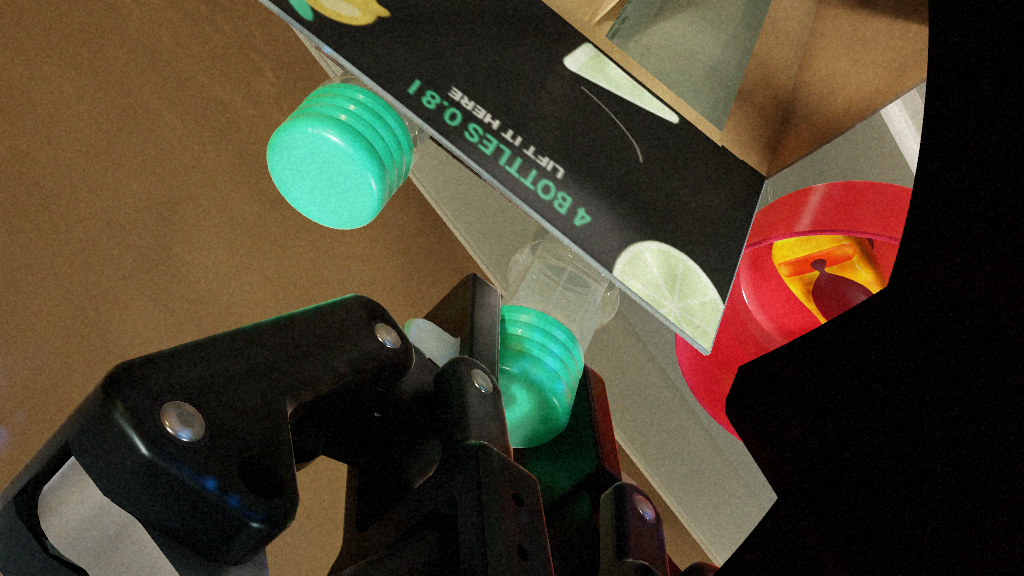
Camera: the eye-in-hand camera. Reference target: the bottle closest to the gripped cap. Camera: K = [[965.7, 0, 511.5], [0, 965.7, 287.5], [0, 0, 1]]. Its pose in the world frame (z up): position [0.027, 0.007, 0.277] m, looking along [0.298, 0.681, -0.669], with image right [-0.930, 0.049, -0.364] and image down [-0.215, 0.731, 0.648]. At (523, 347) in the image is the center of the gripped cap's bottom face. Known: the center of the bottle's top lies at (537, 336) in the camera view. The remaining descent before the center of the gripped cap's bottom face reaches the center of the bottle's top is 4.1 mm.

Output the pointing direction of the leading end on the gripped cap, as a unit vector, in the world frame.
[0.12, -0.02, -0.99]

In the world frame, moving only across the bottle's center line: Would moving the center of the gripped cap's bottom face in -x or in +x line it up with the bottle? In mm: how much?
-x, 1.7 mm

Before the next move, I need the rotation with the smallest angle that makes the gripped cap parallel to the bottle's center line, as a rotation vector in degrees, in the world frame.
[1, 7, 0]

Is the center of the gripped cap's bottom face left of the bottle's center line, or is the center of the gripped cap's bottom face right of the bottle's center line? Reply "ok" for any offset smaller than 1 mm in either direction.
left

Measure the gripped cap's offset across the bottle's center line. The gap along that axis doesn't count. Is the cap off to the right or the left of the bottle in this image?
The left

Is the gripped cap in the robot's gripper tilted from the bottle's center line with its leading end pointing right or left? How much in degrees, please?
left, 7°

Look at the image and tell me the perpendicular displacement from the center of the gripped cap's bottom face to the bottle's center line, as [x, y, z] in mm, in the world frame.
[-1.7, 0.1, 0.0]

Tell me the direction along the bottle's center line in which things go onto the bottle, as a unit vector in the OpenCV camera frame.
[0.36, -0.65, 0.67]

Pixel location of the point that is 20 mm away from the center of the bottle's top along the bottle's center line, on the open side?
(501, 406)

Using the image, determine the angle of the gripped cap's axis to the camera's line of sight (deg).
50°

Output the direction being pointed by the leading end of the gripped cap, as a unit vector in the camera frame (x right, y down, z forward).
[0.25, -0.68, 0.69]

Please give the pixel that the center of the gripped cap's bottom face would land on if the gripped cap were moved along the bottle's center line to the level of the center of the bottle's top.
(530, 334)

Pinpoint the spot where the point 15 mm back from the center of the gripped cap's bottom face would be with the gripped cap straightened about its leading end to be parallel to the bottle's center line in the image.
(495, 400)
